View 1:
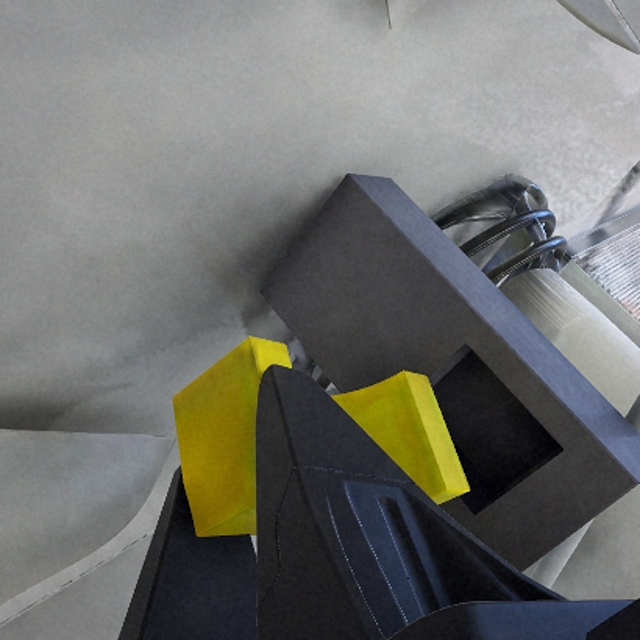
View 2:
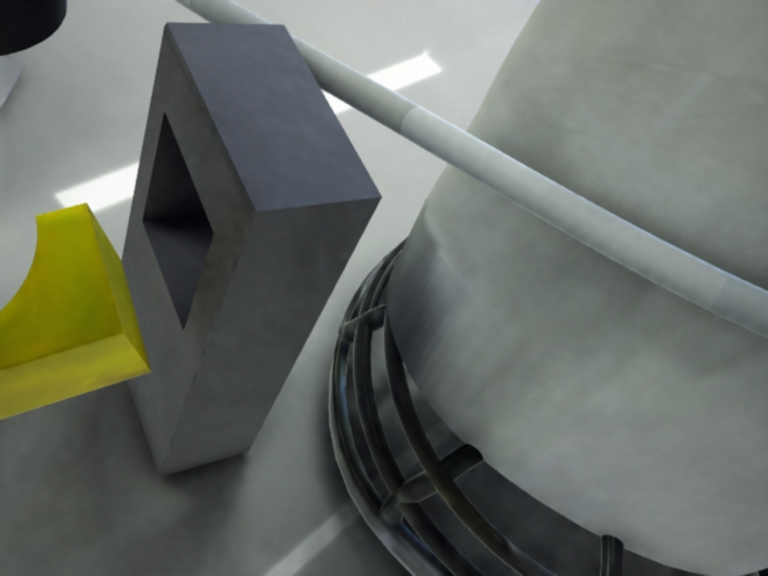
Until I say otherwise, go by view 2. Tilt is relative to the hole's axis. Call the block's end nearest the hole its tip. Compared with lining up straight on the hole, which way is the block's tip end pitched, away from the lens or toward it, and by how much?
Toward the lens, 20°
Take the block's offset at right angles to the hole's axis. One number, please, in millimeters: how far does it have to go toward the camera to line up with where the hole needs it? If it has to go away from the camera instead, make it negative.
-2 mm
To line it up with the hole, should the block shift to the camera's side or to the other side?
the other side
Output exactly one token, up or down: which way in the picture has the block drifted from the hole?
down
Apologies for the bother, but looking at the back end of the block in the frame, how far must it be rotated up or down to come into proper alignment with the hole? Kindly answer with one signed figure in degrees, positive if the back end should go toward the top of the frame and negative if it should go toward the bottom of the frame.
+8°
